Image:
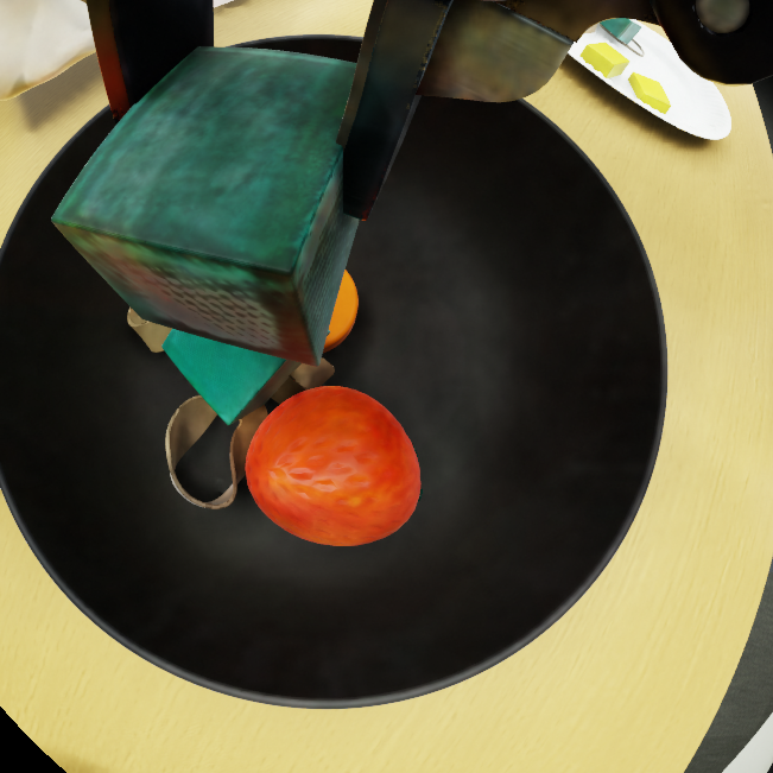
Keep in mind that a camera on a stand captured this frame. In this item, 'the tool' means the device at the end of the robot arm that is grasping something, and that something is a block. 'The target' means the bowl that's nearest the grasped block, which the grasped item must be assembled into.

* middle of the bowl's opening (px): (321, 256)
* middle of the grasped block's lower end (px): (256, 248)
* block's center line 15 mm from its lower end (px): (241, 195)
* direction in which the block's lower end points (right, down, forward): [-0.24, 0.41, 0.88]
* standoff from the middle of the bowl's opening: 4.9 mm
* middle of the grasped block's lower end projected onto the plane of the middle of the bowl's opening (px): (259, 261)

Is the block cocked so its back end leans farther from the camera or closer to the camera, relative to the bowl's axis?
farther

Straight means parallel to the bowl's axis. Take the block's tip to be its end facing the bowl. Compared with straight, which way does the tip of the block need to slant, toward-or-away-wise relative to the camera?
Away from the camera

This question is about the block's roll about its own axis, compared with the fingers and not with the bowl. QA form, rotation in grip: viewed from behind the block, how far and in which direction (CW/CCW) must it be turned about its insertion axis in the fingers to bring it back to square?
5° CW

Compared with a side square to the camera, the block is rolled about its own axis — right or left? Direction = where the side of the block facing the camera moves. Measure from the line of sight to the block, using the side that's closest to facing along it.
left
